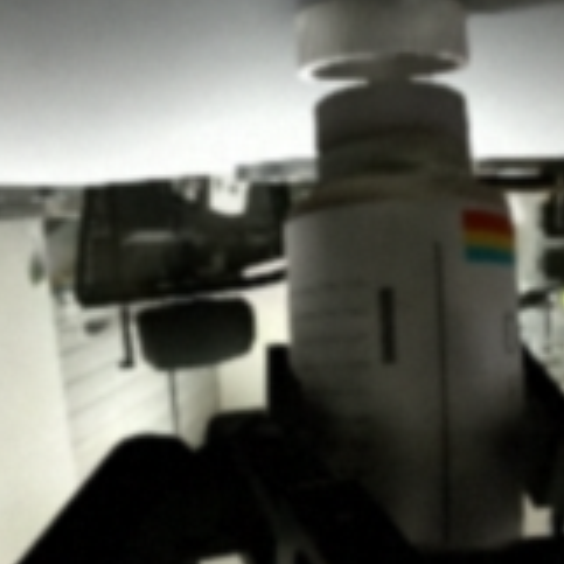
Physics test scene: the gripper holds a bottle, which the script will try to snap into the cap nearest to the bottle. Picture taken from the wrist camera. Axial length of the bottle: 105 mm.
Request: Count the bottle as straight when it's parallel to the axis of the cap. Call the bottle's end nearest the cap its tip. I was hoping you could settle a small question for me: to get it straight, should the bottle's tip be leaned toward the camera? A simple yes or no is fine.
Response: Yes
